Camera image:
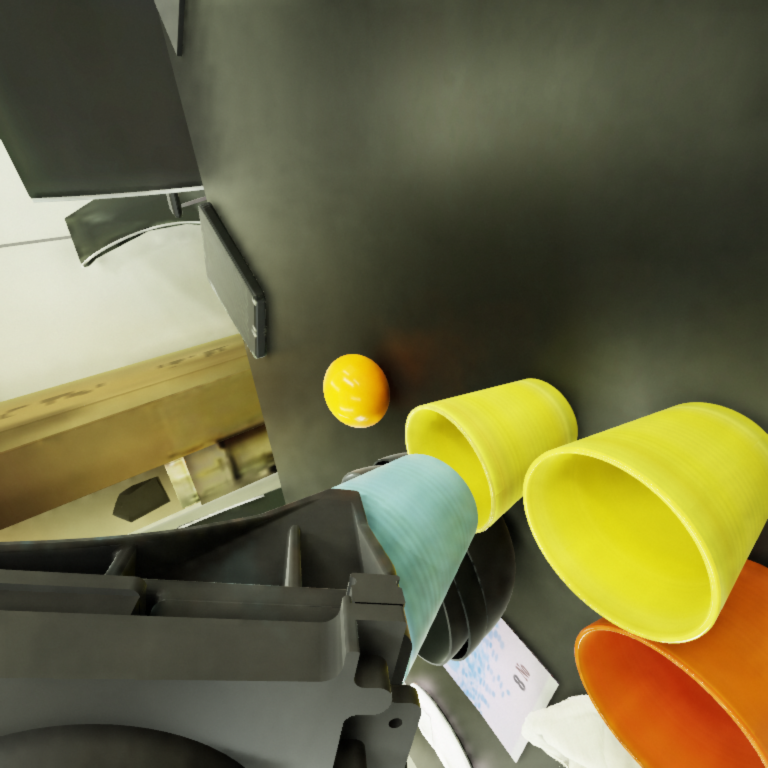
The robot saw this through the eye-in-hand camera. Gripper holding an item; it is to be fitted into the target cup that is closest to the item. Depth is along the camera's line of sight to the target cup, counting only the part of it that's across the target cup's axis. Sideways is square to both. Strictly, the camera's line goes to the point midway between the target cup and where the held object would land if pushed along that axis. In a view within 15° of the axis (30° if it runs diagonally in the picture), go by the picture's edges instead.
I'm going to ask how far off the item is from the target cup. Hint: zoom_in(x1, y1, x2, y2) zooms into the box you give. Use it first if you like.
zoom_in(270, 320, 610, 660)
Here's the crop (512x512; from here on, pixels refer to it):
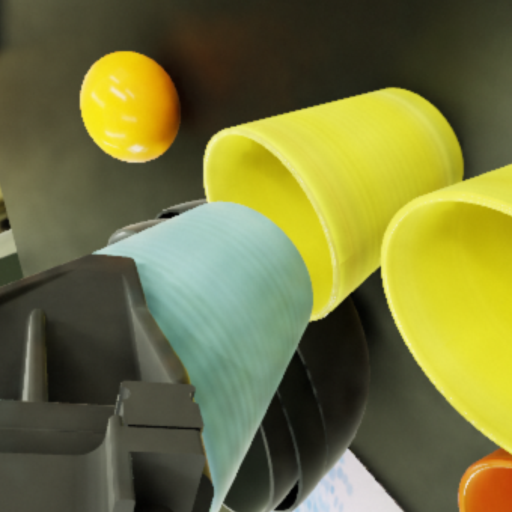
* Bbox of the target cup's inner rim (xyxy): [206, 135, 332, 314]
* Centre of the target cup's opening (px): [262, 224]
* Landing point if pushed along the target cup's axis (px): [289, 246]
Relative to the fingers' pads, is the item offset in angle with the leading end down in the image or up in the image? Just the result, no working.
Up
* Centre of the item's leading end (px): [241, 272]
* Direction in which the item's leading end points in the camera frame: [0.58, -0.28, 0.77]
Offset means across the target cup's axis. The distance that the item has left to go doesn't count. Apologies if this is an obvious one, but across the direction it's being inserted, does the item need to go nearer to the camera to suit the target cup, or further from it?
further
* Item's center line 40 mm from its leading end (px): [176, 336]
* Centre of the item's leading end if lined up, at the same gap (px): [216, 249]
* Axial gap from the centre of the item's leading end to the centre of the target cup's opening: 22 mm
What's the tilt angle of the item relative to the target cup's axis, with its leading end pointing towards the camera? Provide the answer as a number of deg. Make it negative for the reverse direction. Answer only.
-22
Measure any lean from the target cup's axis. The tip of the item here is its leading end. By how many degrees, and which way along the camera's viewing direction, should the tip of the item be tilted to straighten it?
22° toward the camera
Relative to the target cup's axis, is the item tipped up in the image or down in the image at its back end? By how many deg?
Down, 9 degrees
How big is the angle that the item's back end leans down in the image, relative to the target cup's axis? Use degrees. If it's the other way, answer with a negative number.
9
